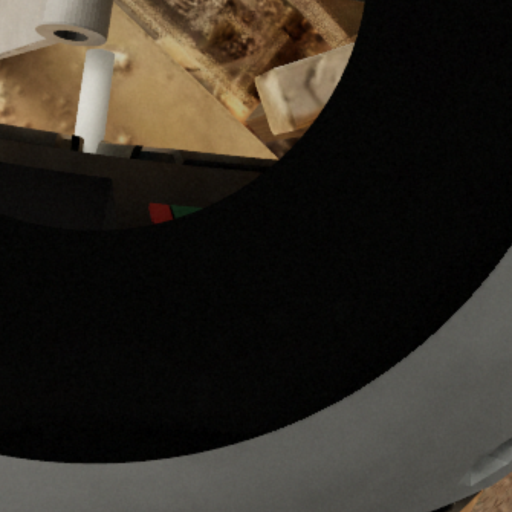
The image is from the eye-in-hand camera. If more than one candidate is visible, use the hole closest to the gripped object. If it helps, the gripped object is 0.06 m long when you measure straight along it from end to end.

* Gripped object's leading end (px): (100, 53)
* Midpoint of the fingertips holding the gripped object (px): (83, 162)
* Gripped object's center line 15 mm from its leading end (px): (93, 107)
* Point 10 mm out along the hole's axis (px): (64, 72)
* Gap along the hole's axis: 2.5 mm
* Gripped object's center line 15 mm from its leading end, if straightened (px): (92, 107)
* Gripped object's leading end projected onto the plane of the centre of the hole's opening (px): (102, 44)
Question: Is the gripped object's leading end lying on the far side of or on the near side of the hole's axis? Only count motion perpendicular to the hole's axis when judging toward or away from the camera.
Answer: Far side
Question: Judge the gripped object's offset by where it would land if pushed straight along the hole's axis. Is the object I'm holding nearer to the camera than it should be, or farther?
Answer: It's farther than it should be.
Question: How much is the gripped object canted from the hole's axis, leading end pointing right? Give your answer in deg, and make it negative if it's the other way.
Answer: -0.7
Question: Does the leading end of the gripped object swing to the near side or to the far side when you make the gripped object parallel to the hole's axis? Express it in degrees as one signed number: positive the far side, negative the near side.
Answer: -2.9
